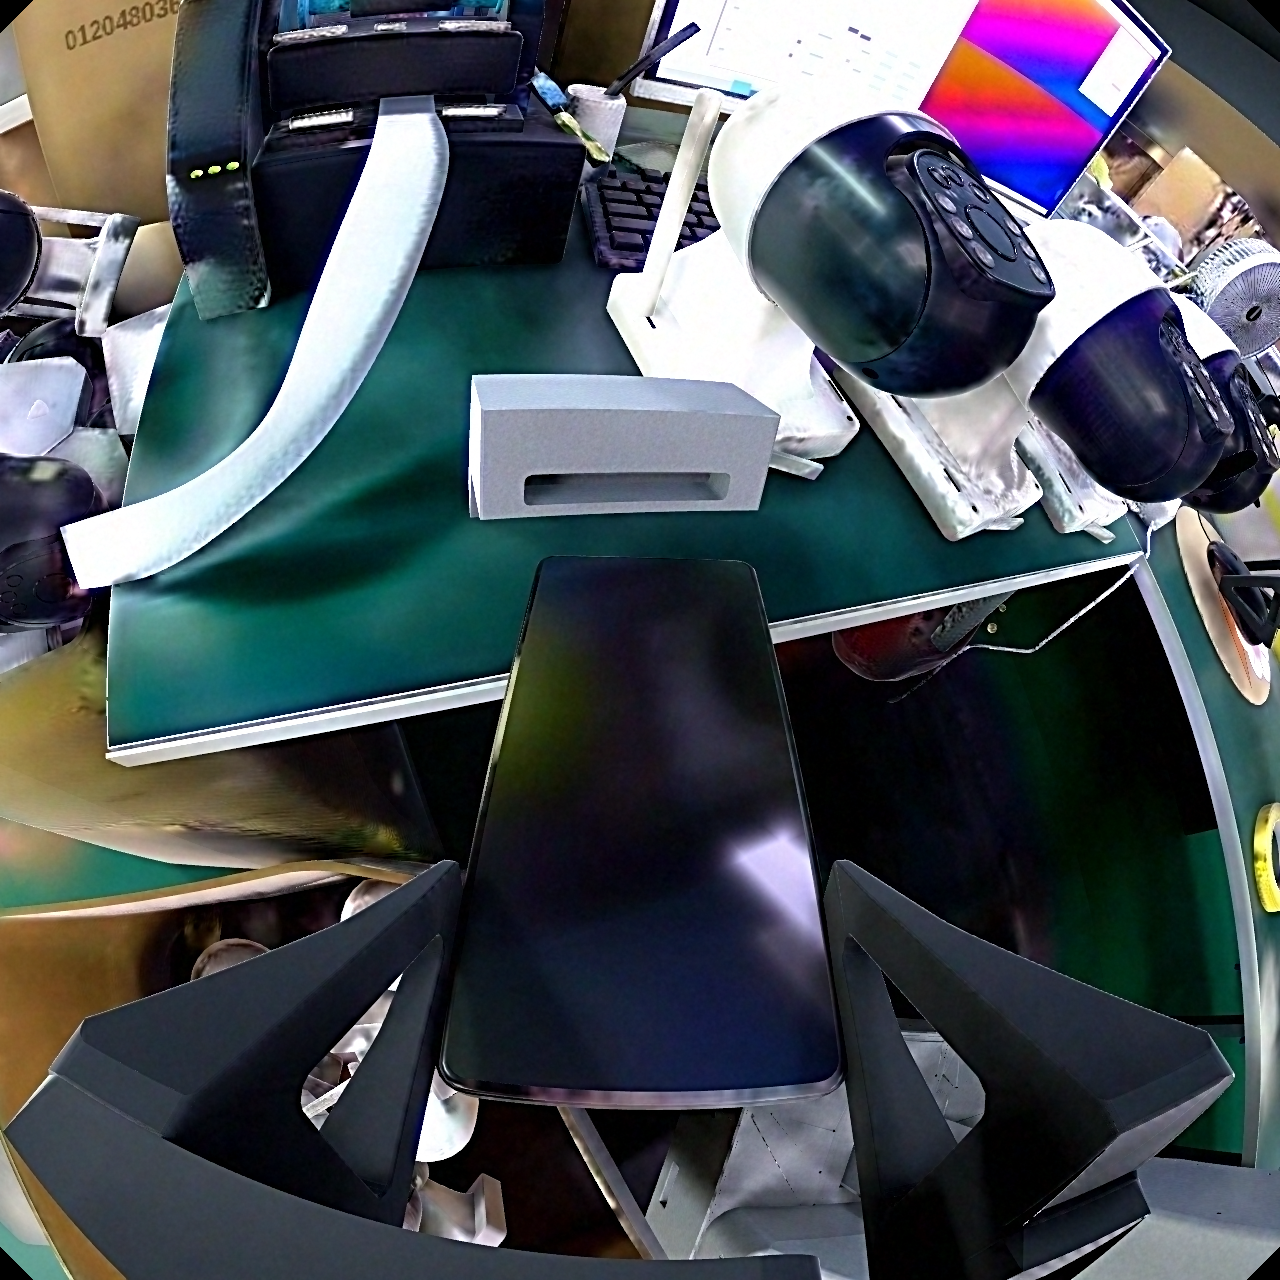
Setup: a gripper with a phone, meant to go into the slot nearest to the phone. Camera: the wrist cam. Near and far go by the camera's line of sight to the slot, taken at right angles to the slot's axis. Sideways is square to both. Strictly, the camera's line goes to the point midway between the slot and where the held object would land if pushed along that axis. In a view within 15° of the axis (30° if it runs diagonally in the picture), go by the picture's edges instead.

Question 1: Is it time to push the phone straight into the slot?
Not yet. Swing the phone's back end 16° to the right and 9° further from the camera, pivoting on its leading end. Twist it 6° clockwise, as seen from its back end. Shift the phone 10 mm to the right and 19 mm nearer to the camera. Then push it straight in.
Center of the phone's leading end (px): (646, 567)
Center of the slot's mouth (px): (632, 487)
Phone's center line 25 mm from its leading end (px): (646, 613)
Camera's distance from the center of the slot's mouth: 20.3 cm
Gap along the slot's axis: 16 mm
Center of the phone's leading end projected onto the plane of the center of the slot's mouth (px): (631, 542)
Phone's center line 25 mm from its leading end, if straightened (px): (672, 611)
